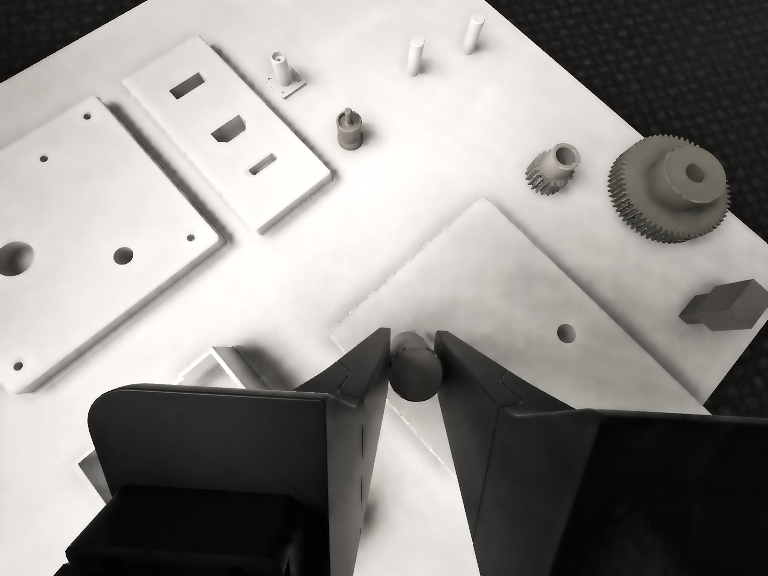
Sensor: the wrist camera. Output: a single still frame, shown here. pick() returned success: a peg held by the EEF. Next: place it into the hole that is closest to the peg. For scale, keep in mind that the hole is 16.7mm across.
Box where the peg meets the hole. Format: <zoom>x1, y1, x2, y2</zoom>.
<zoom>360, 300, 460, 400</zoom>
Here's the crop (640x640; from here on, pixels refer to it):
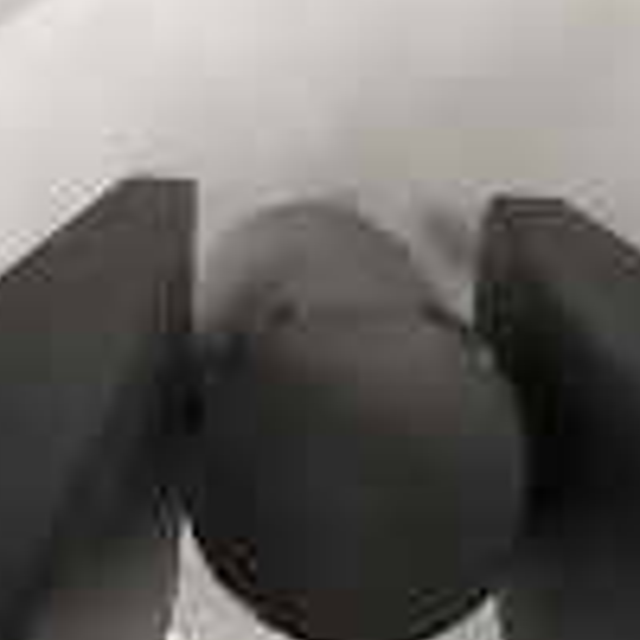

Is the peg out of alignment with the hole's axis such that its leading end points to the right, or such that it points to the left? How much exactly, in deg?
right, 5°

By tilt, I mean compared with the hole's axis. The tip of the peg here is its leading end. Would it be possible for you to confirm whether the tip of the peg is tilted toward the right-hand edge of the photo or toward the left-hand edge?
It is tilted toward the right-hand edge.

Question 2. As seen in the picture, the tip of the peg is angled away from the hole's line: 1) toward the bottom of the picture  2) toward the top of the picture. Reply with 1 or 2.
2

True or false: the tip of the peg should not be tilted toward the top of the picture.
True

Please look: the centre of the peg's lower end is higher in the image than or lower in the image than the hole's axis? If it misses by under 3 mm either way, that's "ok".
ok

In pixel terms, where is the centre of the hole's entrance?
[347, 314]

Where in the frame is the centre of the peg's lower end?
[305, 317]

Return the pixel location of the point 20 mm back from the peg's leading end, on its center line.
[321, 364]

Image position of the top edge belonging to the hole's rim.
[344, 194]

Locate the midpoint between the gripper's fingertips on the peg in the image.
[309, 276]

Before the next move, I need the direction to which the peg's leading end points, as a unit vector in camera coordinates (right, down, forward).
[0.03, 0.06, 1.00]

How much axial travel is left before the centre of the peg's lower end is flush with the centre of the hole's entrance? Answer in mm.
Can't tell exactly from nearly end-on: about 0 to 14 mm. A look from the side would help.

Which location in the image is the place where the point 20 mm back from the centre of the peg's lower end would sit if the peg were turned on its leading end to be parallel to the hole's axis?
[348, 314]

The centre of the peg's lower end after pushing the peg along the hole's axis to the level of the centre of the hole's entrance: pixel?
[300, 317]

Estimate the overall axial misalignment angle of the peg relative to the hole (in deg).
10°
